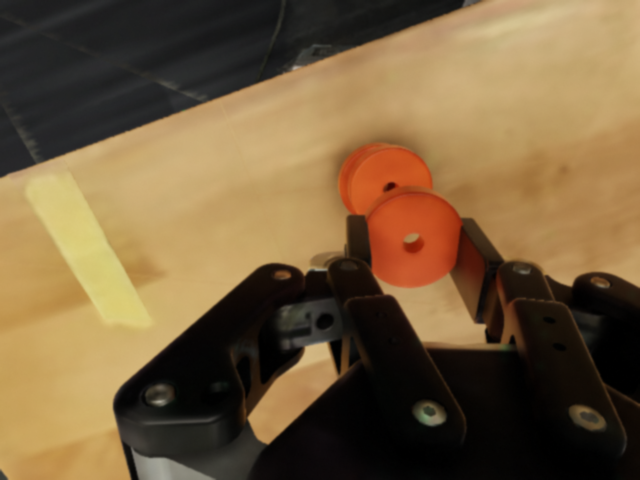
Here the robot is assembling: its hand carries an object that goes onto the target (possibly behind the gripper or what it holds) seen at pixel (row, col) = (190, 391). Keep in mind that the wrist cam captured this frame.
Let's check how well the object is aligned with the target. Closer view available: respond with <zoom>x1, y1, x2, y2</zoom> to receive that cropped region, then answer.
<zoom>280, 130, 480, 330</zoom>
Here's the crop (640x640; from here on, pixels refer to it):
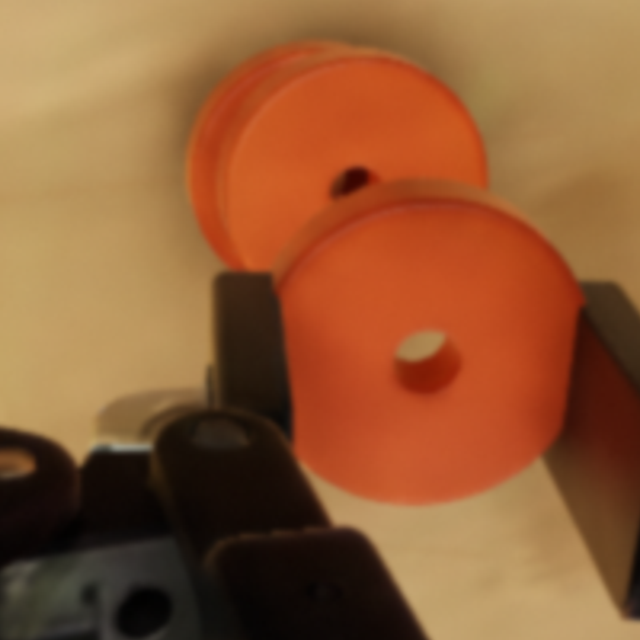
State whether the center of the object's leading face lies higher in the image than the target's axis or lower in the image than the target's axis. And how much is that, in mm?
Lower, 7.6 mm
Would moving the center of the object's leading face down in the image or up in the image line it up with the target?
Up
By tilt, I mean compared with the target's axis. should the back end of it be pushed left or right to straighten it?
right
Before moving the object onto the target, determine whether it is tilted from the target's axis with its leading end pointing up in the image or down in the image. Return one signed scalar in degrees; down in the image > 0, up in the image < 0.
-1
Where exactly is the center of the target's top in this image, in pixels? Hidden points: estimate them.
(357, 192)
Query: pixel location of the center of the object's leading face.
(410, 327)
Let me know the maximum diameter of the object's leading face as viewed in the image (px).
320 px
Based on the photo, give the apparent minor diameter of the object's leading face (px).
290 px
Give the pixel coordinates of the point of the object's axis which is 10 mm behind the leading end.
(424, 360)
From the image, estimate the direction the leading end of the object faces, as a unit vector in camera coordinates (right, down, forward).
[0.03, -0.37, 0.93]
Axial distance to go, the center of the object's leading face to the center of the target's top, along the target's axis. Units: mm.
34.5 mm
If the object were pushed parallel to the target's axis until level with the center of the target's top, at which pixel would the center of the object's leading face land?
(351, 245)
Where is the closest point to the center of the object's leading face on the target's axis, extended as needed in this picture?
(418, 265)
